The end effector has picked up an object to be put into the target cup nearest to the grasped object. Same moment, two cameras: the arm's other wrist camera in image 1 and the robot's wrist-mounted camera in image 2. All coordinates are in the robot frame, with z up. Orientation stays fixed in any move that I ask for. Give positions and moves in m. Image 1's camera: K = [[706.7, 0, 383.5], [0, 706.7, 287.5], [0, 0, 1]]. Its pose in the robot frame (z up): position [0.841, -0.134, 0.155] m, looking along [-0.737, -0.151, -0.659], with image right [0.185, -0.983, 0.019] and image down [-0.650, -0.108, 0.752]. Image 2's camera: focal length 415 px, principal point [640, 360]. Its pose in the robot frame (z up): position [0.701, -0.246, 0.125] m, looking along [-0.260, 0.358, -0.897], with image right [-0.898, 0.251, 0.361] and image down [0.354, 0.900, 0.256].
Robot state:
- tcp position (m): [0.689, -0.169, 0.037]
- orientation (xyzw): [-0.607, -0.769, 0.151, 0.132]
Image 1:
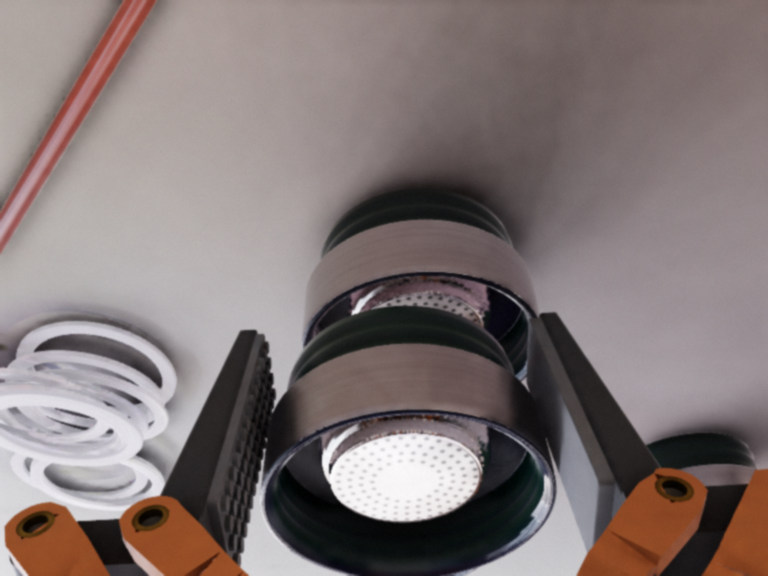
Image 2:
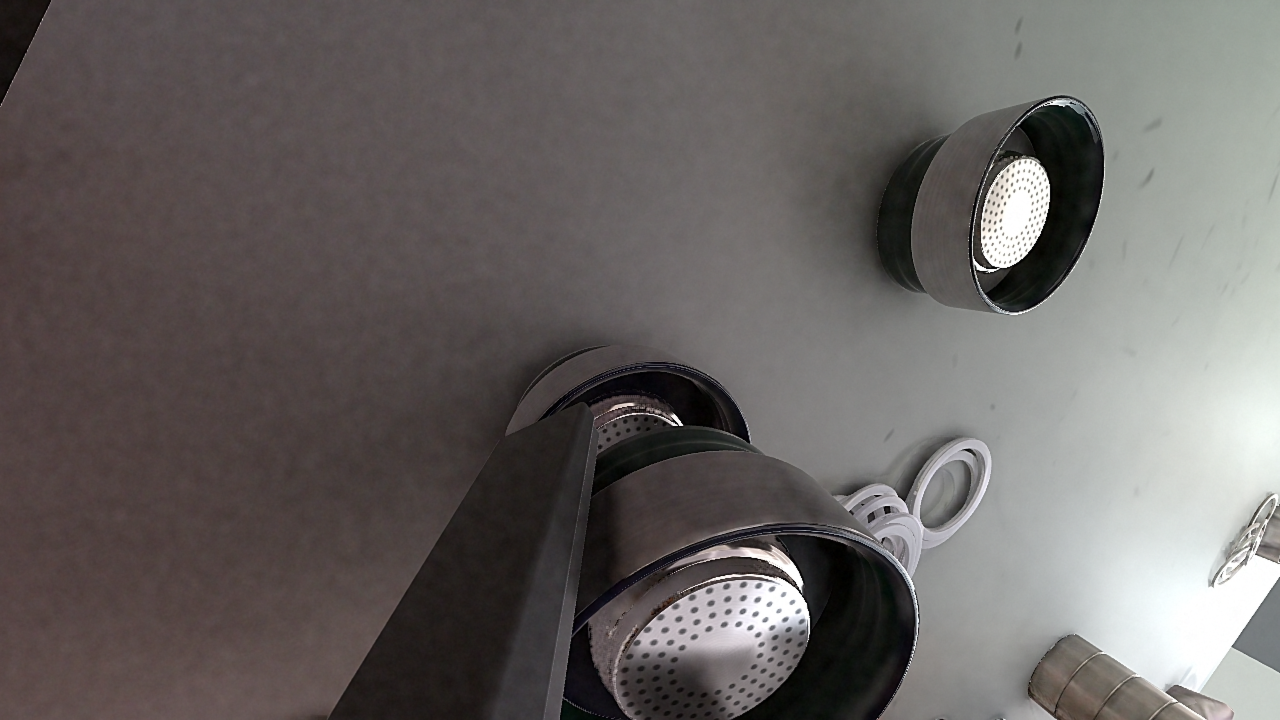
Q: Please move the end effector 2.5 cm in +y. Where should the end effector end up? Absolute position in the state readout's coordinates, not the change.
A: [0.689, -0.144, 0.037]
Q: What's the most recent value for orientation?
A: [-0.607, -0.769, 0.151, 0.132]
